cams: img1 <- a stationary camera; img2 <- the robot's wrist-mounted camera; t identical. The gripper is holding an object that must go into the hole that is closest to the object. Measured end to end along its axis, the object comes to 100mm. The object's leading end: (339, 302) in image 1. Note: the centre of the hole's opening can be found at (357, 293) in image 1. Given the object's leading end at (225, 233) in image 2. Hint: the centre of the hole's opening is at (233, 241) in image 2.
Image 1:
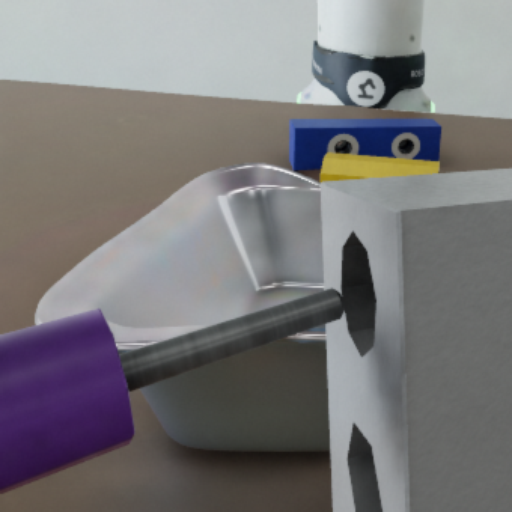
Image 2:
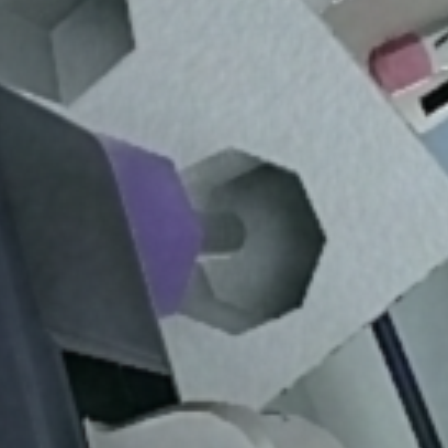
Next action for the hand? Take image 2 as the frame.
Swing the object's tail end 11° right, pivoting on its leading end. Move the object 1.0 mm down in the image. Then guide it straight in.
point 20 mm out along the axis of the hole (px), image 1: (242, 312)
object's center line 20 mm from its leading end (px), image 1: (226, 339)
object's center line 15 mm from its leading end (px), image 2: (182, 235)
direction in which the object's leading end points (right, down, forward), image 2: [0.52, -0.05, 0.85]
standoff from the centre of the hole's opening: 3.4 mm
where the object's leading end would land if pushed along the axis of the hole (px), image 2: (229, 233)
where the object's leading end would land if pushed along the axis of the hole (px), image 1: (357, 299)
